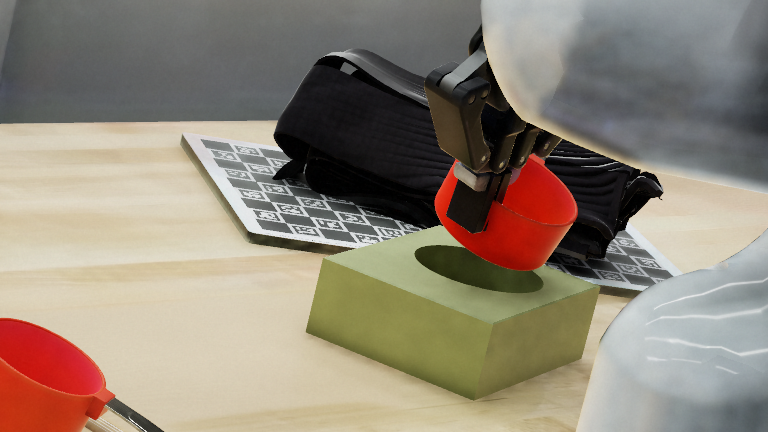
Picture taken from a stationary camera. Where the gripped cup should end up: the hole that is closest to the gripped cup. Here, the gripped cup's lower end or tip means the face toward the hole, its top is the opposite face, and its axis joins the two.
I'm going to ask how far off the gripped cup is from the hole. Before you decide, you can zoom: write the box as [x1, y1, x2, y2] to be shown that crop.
[380, 110, 600, 330]
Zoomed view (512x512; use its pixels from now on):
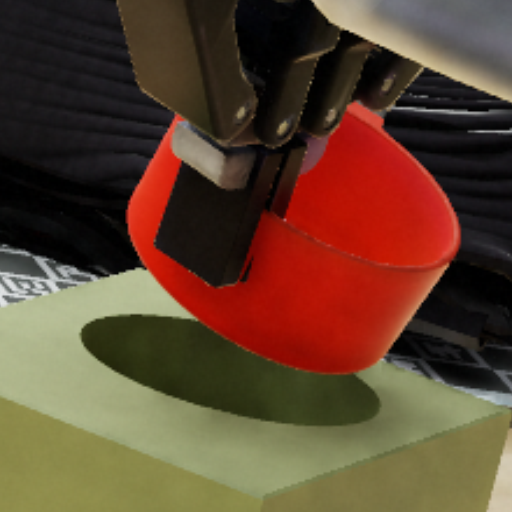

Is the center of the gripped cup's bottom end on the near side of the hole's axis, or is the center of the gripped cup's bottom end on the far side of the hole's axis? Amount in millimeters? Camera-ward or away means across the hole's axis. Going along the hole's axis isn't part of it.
far side, 8.3 mm

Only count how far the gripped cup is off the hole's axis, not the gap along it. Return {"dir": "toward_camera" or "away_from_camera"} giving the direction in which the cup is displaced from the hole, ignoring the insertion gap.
{"dir": "away_from_camera"}

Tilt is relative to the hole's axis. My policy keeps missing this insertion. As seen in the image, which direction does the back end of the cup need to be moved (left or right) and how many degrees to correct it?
Left, 16 degrees

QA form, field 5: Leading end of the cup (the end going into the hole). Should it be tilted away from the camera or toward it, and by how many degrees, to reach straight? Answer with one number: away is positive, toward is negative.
-12°

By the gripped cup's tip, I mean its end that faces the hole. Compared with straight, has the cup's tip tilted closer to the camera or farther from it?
Farther from the camera.
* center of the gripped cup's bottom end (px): (254, 282)
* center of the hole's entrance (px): (230, 369)
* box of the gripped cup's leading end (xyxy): [124, 189, 382, 378]
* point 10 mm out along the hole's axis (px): (240, 329)
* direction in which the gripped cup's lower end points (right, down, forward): [-0.46, 0.76, 0.46]
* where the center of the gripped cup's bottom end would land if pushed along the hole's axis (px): (234, 360)
